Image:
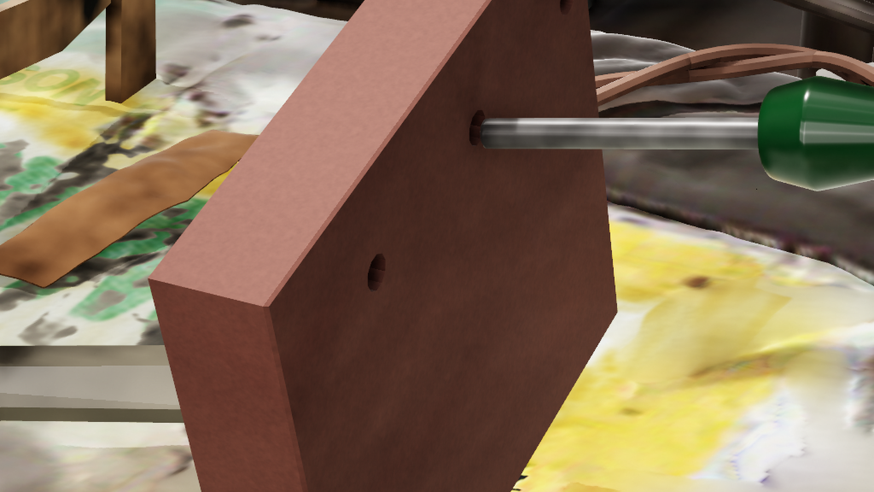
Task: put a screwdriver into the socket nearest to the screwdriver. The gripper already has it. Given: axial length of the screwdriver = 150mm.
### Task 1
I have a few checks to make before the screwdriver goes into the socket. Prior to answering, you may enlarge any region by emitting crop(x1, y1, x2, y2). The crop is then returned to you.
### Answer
crop(390, 20, 660, 290)
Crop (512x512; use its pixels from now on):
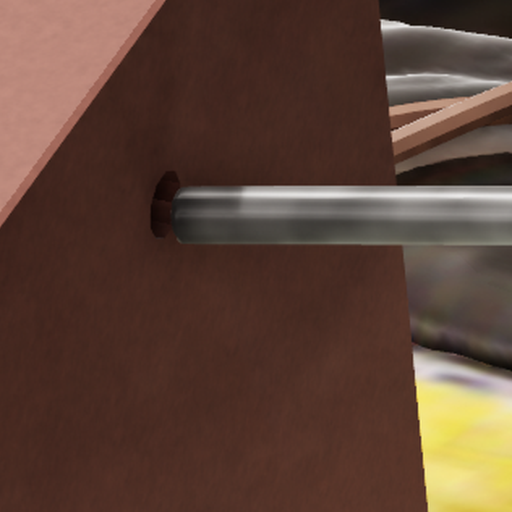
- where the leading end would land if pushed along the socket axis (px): (166, 212)
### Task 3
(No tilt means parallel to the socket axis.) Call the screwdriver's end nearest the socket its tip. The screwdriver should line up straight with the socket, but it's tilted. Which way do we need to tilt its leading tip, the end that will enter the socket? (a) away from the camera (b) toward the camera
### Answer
b
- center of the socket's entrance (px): (165, 204)
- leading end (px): (179, 215)
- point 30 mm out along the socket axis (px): (486, 271)
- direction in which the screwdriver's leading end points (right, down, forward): [-0.91, -0.02, 0.42]
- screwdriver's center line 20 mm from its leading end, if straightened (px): (391, 259)
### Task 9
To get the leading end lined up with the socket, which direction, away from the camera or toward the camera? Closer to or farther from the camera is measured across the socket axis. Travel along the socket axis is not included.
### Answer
toward
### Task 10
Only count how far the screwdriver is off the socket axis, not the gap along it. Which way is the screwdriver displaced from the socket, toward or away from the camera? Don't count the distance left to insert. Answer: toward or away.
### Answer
away
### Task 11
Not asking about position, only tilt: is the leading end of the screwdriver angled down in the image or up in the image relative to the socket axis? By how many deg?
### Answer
down, 11°
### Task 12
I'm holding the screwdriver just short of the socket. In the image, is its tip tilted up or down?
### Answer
Down
